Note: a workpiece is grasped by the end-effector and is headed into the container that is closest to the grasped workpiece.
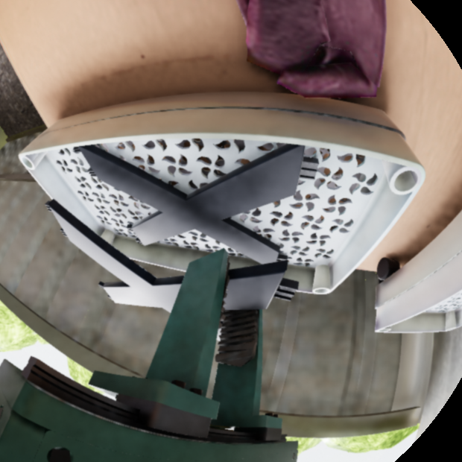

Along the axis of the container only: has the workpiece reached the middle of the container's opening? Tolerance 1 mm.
no
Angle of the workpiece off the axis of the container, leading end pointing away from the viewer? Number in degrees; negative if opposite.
8.9
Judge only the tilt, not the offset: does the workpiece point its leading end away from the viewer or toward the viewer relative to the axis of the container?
away
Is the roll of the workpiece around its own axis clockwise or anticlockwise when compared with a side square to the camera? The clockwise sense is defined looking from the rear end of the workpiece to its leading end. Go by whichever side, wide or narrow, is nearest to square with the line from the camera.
anticlockwise
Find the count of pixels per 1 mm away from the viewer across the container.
0.6
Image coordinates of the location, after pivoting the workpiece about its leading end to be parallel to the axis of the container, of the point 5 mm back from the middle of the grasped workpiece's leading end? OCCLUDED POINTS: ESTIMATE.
(160, 296)
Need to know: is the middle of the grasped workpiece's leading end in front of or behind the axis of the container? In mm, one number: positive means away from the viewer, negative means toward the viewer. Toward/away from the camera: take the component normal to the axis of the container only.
23
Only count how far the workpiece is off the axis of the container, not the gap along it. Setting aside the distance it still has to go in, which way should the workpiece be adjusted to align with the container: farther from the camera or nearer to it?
Nearer
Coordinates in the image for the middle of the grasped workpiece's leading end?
(162, 290)
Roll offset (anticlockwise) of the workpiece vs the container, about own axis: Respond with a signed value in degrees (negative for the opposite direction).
-3.2
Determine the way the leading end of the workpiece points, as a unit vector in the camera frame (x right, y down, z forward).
[0.41, -0.67, 0.62]
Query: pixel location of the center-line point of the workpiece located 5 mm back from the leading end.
(159, 295)
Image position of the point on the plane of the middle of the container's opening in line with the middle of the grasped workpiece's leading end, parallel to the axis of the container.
(179, 244)
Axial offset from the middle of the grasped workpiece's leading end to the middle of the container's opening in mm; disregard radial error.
43 mm
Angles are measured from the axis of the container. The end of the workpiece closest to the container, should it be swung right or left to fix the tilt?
It should be swung left.
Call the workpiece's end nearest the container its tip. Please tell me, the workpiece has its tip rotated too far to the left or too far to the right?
Too far to the right.
